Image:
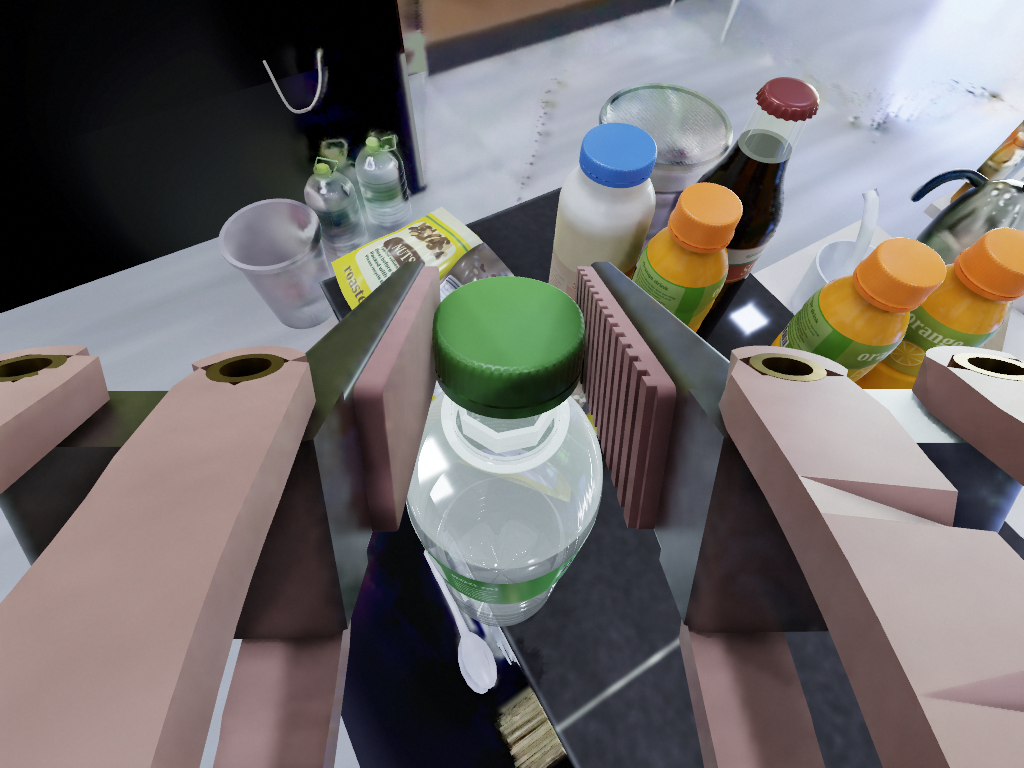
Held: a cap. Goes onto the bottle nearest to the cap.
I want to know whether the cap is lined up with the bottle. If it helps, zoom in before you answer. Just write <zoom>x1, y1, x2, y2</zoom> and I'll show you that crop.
<zoom>380, 240, 630, 490</zoom>
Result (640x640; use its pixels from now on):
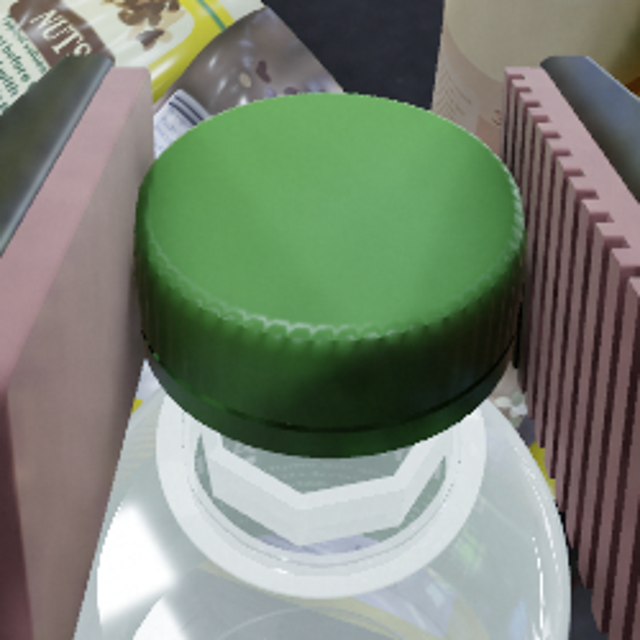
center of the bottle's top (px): (323, 386)
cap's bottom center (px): (328, 316)
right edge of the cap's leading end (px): (515, 320)
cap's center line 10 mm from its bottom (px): (329, 216)
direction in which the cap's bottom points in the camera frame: [-0.02, 0.70, 0.72]
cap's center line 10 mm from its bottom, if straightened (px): (330, 242)
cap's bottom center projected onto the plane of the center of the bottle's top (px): (324, 405)
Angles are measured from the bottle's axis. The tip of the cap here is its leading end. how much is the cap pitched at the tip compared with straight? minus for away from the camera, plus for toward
+14.6°
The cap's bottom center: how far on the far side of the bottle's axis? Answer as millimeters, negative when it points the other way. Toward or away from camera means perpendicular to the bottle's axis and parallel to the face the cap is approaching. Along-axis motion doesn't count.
-1.9
